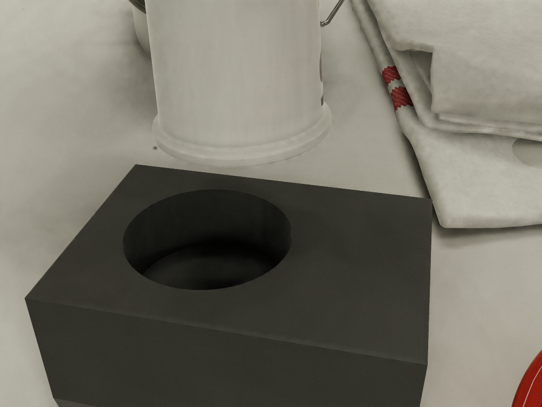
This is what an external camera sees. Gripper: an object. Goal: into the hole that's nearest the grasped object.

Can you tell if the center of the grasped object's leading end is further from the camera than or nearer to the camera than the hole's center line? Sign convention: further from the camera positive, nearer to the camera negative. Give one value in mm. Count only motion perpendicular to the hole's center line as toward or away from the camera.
2

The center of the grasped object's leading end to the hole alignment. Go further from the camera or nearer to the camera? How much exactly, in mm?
2 mm nearer

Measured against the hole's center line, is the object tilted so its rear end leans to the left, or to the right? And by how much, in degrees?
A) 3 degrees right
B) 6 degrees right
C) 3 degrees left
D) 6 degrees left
C

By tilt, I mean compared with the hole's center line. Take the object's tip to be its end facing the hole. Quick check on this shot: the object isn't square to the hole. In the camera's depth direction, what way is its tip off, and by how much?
Toward the camera, 2°

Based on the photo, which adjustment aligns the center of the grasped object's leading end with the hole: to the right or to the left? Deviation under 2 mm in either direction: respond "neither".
left

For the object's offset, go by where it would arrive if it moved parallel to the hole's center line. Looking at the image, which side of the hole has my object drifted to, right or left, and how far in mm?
Right, 11 mm
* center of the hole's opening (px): [208, 234]
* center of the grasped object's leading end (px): [242, 126]
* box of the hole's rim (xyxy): [123, 189, 292, 289]
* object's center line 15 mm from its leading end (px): [238, 70]
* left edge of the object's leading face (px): [153, 133]
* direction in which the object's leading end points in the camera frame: [0.05, 0.85, 0.53]
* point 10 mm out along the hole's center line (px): [206, 204]
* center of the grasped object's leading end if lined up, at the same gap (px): [201, 131]
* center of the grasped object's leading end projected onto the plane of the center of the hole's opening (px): [245, 227]
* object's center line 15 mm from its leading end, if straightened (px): [241, 70]
